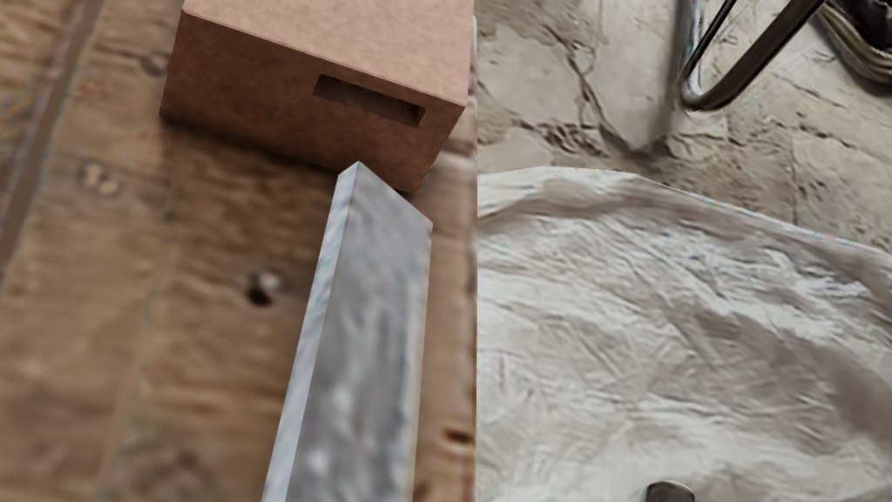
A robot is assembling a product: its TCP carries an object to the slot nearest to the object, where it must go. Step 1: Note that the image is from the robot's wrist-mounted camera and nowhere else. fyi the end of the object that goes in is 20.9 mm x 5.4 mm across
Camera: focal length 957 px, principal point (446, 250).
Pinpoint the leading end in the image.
(389, 197)
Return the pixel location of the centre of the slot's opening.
(369, 101)
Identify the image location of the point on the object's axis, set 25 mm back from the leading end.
(374, 291)
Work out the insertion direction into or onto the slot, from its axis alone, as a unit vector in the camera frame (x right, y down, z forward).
[0.06, -0.79, 0.62]
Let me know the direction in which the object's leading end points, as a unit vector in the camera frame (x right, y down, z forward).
[0.05, -0.66, 0.75]
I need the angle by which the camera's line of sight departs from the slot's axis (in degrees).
44
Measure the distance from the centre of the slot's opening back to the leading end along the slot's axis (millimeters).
20
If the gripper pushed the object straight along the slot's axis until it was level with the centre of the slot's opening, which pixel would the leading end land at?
(398, 123)
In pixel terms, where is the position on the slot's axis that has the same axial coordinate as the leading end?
(358, 175)
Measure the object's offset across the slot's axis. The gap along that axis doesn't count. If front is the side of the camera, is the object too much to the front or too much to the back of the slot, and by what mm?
Too much to the back, 5 mm.
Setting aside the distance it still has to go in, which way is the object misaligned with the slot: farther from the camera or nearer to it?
Farther
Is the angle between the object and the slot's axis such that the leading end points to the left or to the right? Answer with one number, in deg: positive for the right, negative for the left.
1
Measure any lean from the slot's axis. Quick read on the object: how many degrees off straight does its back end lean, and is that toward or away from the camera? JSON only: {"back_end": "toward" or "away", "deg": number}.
{"back_end": "toward", "deg": 10}
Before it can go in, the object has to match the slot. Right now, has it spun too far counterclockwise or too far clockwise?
clockwise
